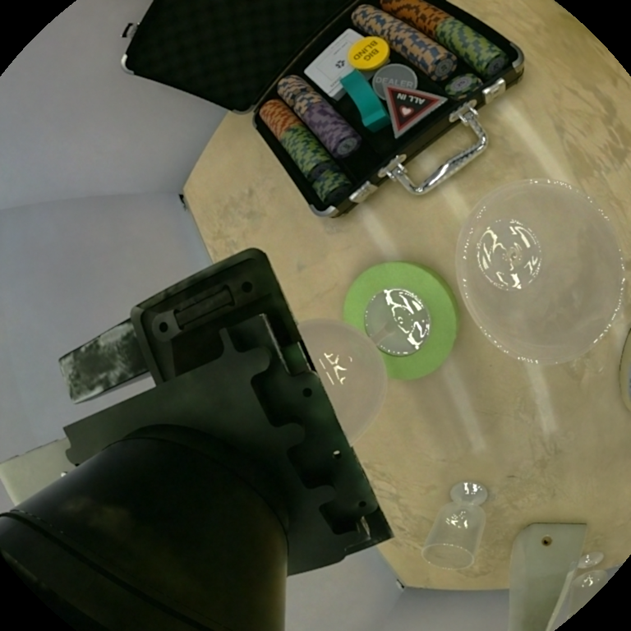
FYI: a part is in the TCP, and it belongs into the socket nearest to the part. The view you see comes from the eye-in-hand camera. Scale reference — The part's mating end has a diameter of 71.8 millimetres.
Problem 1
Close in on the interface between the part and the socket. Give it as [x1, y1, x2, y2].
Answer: [240, 230, 460, 450]
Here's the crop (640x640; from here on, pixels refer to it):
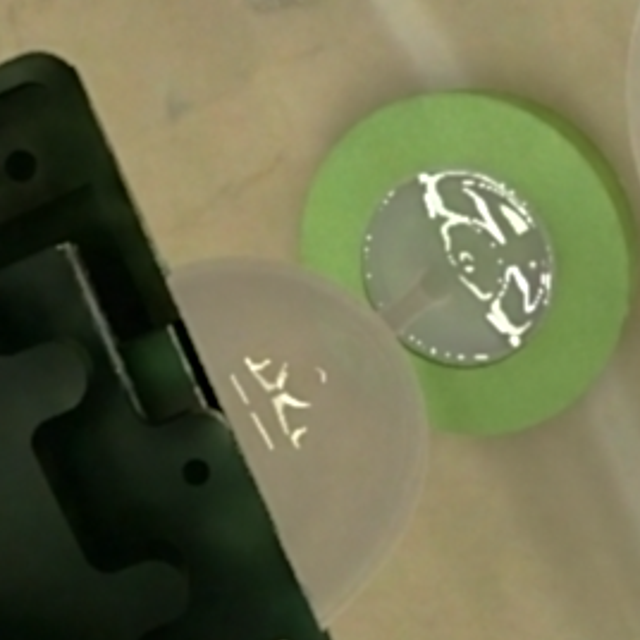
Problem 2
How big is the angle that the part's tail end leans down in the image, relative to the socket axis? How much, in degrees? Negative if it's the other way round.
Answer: +0.5
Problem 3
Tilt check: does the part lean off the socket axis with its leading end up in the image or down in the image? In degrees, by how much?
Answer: up, 0.5 deg
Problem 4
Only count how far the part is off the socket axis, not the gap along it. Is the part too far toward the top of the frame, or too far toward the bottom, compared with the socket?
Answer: Too far toward the top
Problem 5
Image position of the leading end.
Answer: [457, 265]
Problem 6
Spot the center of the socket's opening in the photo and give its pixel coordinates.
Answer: [451, 273]
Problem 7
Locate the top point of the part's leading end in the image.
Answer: [465, 164]
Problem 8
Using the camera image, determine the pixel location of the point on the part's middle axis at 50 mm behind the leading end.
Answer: [404, 311]
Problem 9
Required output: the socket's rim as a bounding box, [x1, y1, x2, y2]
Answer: [360, 171, 550, 369]
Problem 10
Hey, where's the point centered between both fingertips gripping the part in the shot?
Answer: [177, 465]
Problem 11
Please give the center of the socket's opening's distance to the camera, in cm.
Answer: 29.0 cm
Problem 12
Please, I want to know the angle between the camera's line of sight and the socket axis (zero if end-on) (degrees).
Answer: 25.5 deg
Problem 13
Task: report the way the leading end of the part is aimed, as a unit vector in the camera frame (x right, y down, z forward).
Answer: [0.57, -0.25, 0.78]
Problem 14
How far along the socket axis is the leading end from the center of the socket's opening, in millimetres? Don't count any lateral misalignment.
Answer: 7.1 mm
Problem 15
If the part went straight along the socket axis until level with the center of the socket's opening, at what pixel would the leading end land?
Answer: [463, 260]
